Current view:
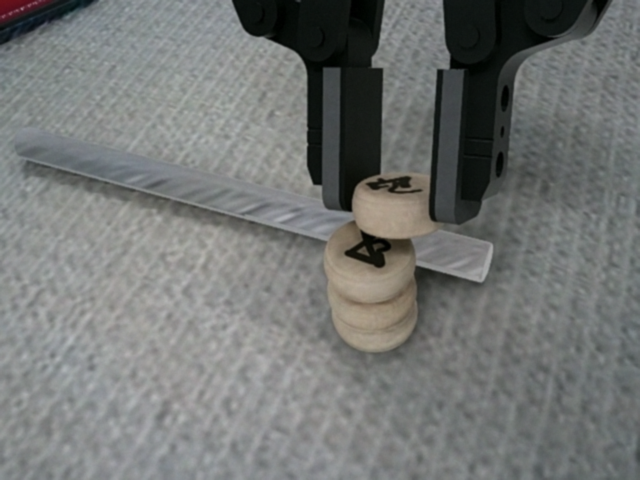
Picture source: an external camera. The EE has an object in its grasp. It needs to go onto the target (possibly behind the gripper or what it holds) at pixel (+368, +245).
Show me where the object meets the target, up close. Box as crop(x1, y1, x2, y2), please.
crop(260, 60, 520, 320)
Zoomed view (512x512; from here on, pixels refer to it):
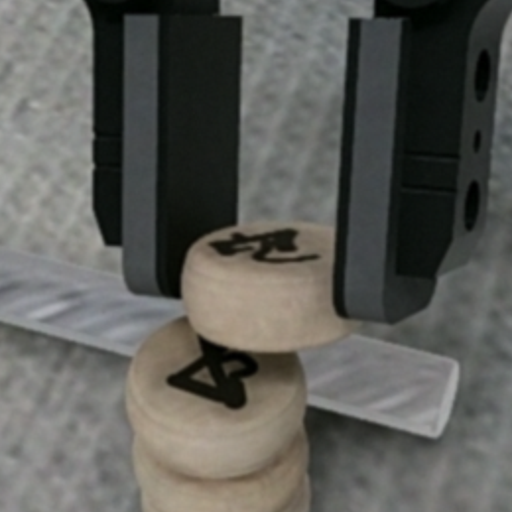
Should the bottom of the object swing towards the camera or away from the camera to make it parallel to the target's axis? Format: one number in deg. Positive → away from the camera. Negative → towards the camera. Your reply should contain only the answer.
23.5
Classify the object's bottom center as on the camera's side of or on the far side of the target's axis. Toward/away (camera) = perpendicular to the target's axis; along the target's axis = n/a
far side
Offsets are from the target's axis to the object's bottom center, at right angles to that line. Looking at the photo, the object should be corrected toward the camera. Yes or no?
Yes
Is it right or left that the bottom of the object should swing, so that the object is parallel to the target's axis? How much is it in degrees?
0.7° right
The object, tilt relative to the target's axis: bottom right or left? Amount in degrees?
0.7° left
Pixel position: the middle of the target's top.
(213, 364)
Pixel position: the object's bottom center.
(277, 323)
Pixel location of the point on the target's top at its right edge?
(300, 360)
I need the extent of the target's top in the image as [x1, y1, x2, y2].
[129, 306, 299, 428]
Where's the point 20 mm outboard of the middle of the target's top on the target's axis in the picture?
(206, 255)
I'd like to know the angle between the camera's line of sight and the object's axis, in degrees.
69.2
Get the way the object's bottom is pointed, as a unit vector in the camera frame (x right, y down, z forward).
[0.06, 0.93, 0.37]
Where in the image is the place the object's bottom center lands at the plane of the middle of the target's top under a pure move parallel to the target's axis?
(277, 352)
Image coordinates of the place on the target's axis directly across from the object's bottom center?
(212, 336)
